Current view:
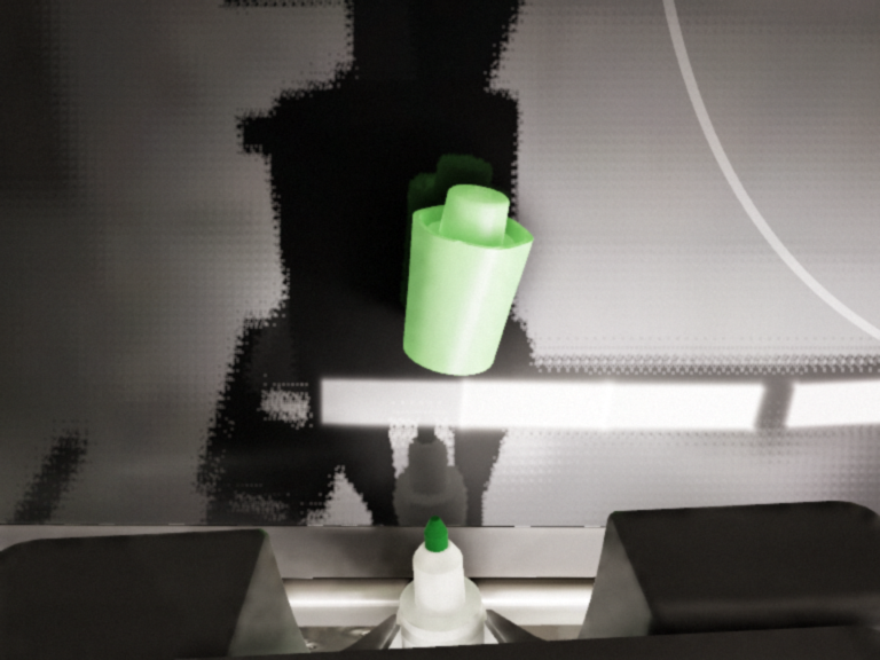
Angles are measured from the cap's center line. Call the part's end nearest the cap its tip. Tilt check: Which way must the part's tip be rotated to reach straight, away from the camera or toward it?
The tip must be rotated 2° toward the camera.
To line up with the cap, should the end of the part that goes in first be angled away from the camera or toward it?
toward
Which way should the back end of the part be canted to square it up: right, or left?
It should be canted left.
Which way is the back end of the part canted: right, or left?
It's canted right.
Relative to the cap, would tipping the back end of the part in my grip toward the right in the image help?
No
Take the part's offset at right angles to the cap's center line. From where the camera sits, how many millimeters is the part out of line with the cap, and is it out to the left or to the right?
3 mm, to the right
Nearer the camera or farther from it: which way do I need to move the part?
Farther from it.
